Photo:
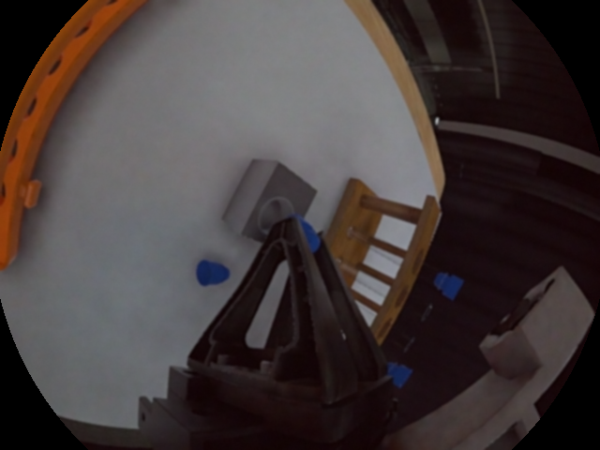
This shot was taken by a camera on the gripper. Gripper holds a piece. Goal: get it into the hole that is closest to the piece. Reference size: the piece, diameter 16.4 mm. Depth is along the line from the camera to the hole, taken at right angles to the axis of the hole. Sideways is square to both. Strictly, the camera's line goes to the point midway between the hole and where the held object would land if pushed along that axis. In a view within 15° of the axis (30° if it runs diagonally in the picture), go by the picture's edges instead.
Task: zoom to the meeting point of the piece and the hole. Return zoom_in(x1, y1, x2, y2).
zoom_in(230, 170, 340, 280)
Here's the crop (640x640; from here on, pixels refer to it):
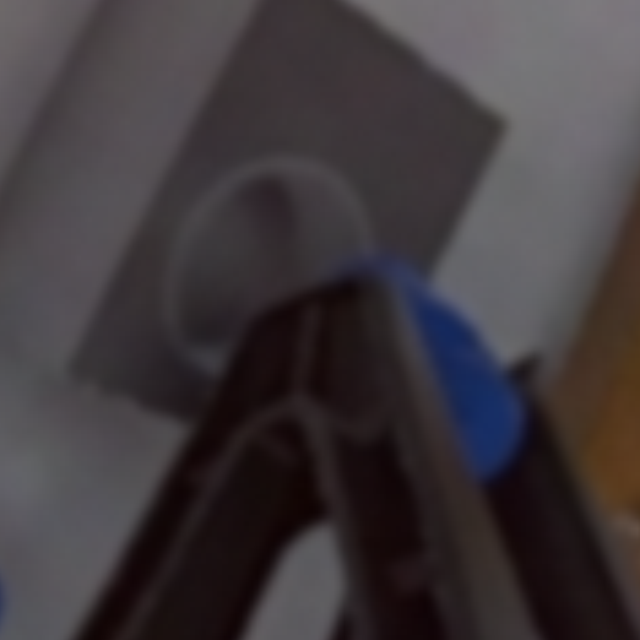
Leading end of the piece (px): [358, 340]
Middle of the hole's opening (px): [273, 280]
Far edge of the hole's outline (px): [350, 318]
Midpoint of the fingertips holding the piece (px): [407, 353]
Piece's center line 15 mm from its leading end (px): [450, 415]
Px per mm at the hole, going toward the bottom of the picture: 10.6
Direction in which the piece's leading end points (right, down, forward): [-0.54, -0.40, 0.74]
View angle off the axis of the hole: 37°
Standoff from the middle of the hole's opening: 8.3 mm
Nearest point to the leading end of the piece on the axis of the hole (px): [323, 304]
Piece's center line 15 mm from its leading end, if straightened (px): [465, 394]
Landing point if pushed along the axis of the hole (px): [308, 315]

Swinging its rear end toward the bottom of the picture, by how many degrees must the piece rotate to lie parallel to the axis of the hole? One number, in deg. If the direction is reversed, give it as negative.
-8

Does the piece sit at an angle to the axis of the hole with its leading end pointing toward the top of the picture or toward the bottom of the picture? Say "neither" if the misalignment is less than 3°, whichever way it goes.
Up

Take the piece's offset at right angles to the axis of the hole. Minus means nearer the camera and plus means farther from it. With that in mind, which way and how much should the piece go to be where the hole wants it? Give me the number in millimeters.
-5.6 mm

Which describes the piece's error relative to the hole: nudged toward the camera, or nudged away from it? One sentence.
It's nudged away from the camera.
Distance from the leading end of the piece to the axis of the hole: 5.8 mm
